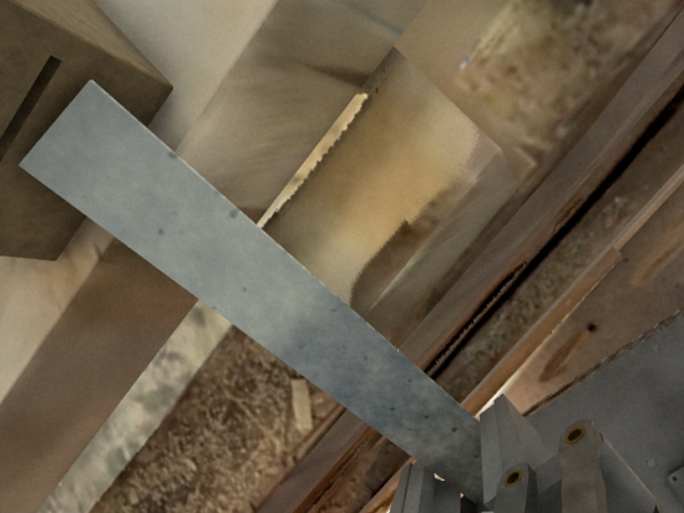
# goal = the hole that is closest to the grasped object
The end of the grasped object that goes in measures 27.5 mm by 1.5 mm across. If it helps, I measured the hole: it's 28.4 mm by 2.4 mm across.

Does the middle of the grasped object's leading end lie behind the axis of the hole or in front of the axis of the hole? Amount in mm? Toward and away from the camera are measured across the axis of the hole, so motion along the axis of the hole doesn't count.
3.0 mm behind
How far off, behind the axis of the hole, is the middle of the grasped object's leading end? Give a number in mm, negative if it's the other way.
3.0
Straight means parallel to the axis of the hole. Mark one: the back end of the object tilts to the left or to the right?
right
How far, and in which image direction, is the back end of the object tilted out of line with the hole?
12° to the right
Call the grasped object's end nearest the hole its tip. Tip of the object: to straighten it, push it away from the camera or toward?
Away
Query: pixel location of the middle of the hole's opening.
[24, 110]
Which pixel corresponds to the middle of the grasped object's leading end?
[54, 123]
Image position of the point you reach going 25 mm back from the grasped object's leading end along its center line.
[157, 206]
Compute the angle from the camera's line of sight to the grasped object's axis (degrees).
77
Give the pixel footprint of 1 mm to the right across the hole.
5.0
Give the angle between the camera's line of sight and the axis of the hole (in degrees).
41
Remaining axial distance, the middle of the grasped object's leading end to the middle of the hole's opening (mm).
3.1 mm
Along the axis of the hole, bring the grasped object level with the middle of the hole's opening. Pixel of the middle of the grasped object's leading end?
[46, 114]
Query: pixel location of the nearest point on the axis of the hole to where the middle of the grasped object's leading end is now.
[32, 119]
